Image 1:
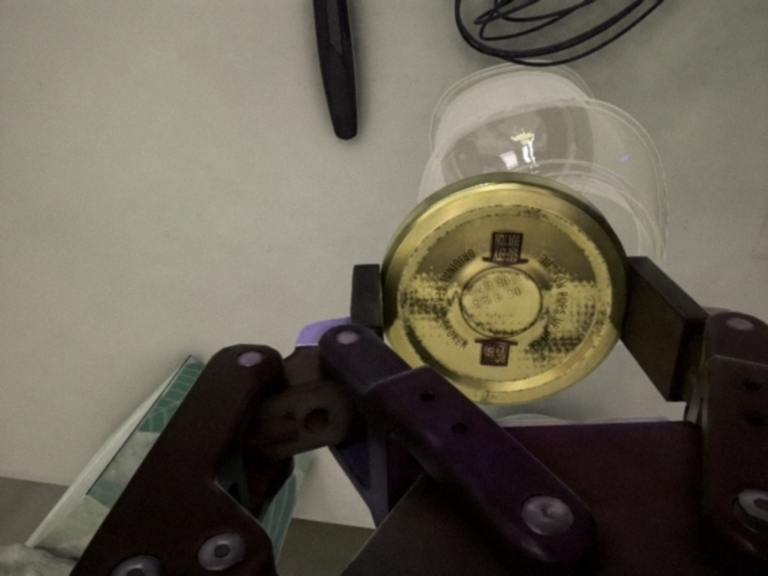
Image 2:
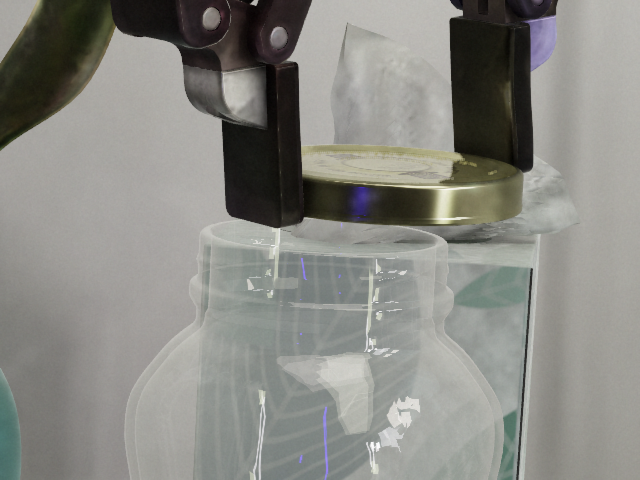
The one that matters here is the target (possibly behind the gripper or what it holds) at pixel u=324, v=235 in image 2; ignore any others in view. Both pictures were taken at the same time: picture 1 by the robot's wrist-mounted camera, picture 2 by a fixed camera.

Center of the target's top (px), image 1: x=558, y=280
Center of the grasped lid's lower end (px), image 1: x=499, y=289
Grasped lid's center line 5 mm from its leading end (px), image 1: x=500, y=297
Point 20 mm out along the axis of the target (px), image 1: x=570, y=314
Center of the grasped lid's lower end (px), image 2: x=382, y=202
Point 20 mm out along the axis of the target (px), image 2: x=328, y=150
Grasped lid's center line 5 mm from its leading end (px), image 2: x=383, y=181
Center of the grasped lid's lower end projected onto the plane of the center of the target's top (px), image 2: x=381, y=231
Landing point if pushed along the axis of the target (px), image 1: x=497, y=278
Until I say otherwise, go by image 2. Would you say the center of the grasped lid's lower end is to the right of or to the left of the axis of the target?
Right
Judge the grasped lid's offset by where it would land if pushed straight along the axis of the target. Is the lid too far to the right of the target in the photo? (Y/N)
Y
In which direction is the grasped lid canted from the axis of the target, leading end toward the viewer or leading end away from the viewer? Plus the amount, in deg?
1 degree away
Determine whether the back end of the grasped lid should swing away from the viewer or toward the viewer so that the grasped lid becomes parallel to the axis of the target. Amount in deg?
1 degree away
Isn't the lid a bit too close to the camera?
No
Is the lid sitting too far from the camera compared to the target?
Yes
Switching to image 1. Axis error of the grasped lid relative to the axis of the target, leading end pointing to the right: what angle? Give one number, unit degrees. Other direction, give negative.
-1
